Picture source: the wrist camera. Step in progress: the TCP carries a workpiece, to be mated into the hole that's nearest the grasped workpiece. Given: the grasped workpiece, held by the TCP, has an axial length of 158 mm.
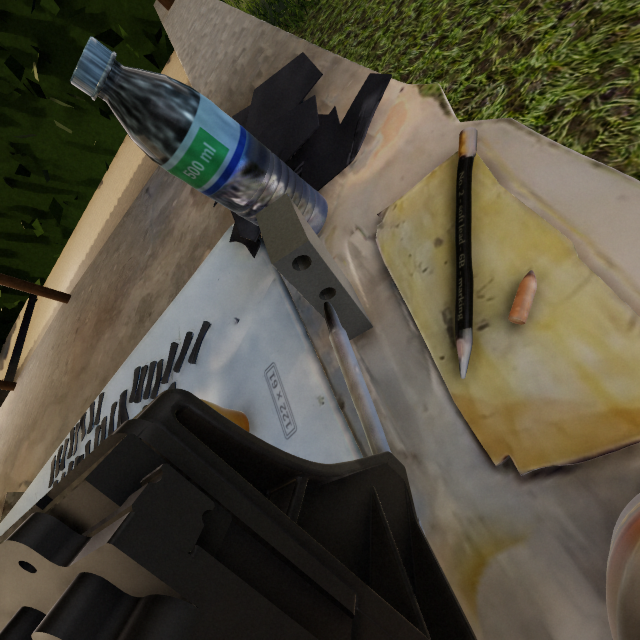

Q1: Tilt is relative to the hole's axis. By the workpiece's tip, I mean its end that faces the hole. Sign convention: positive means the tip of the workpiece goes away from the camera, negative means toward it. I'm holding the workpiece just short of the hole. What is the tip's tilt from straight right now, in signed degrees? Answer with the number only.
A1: -4.1
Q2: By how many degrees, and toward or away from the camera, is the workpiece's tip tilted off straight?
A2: 4.1 degrees, toward the camera.
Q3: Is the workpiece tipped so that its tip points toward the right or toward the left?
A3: Its tip points toward the right.
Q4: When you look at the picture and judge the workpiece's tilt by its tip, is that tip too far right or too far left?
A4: The tip is too far right.
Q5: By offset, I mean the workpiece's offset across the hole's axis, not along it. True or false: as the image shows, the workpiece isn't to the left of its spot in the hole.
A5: False
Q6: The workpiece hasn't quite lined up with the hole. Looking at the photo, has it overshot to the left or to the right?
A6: It has overshot to the left.
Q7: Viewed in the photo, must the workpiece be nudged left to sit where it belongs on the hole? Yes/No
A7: No
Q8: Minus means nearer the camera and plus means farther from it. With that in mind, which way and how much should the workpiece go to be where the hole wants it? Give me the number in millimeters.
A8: +3 mm
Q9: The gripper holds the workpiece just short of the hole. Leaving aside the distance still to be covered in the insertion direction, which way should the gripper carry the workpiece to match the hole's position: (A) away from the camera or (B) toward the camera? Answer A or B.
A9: A
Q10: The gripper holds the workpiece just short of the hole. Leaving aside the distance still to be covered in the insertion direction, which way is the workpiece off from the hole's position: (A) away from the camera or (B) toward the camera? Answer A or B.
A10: B
